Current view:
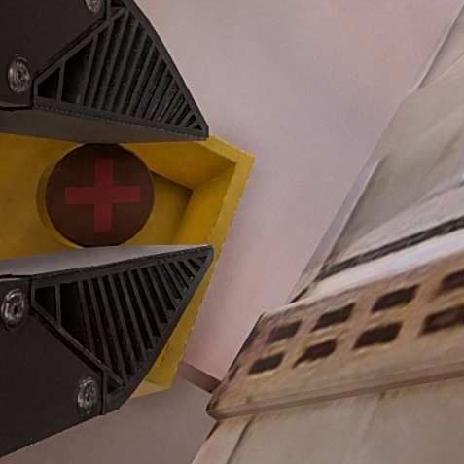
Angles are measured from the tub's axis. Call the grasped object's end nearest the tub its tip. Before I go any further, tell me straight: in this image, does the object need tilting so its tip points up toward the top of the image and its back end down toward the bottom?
No

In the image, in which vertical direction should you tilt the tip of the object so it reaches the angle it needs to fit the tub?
Down

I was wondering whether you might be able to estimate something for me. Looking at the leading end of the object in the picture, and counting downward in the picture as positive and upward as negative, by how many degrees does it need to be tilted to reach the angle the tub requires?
+12°

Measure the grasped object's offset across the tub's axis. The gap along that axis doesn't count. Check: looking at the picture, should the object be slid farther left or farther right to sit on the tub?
Farther right

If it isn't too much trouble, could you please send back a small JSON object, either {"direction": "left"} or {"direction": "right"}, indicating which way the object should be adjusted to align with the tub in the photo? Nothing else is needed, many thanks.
{"direction": "right"}

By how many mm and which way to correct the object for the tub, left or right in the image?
3 mm right

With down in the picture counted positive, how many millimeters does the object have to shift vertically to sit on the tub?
2 mm

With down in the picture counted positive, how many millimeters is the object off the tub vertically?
-2 mm

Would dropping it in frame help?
Yes

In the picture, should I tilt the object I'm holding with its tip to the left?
No

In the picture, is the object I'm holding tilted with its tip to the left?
Yes

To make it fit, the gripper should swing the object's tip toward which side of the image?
Right
